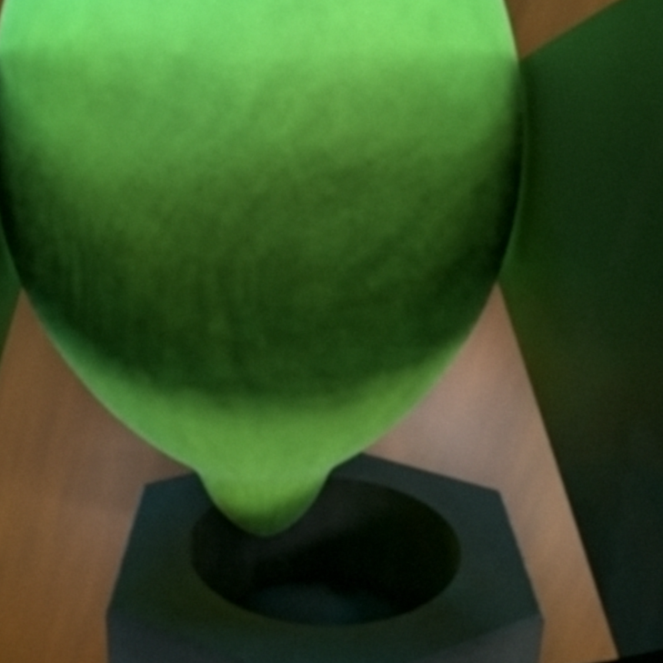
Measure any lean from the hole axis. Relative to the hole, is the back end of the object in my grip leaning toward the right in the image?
No
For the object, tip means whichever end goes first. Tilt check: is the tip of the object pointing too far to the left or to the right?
right
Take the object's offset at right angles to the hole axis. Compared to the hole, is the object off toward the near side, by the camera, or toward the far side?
Toward the near side, 0.7 mm.
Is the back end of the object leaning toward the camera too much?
No
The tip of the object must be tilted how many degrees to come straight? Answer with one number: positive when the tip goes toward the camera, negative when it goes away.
-3°
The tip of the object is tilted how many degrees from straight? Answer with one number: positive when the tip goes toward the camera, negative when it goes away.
+3°
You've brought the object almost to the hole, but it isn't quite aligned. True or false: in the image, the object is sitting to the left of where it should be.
True
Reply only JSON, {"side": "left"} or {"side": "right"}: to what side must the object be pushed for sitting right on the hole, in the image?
{"side": "right"}
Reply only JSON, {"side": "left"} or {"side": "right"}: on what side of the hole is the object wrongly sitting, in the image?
{"side": "left"}
